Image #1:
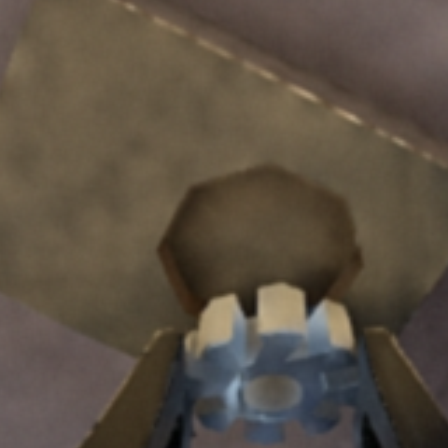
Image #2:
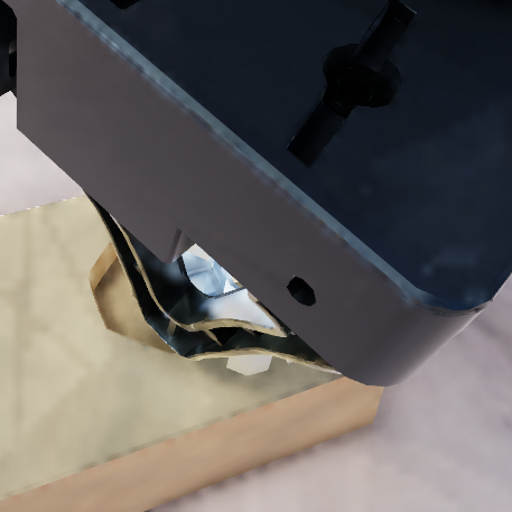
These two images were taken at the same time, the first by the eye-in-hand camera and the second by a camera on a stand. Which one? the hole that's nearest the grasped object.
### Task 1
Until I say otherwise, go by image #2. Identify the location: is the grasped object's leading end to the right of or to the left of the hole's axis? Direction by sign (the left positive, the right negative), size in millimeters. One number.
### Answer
-14.4
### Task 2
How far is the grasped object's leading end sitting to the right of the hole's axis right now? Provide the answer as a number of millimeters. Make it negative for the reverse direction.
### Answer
14.4
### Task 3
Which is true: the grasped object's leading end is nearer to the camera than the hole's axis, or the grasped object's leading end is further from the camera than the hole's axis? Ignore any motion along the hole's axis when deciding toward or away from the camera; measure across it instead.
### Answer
nearer
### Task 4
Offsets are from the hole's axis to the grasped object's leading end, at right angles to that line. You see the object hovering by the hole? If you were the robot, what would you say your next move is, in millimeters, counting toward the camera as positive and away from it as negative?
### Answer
-9.4 mm
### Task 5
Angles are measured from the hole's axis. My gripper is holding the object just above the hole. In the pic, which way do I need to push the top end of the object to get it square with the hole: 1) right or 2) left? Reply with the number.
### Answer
2
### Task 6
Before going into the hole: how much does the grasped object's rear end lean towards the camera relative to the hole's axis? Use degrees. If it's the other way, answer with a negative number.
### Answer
4
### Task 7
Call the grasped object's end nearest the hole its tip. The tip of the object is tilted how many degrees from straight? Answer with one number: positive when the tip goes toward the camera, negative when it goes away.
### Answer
-4°
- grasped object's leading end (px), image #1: [271, 347]
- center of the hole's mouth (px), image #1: [260, 259]
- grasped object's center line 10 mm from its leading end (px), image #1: [272, 386]
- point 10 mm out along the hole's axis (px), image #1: [260, 290]
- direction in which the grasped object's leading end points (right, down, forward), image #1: [0.03, -0.34, 0.94]
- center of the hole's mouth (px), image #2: [177, 277]
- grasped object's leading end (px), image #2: [246, 303]
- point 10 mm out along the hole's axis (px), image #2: [176, 246]
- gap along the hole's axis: 4.1 mm
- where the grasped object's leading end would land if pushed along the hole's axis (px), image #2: [245, 315]
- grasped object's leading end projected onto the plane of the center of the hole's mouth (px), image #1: [271, 333]
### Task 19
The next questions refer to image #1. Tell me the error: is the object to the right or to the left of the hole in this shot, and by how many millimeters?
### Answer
To the right, 1.8 millimeters
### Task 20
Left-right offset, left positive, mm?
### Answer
-1.8 mm
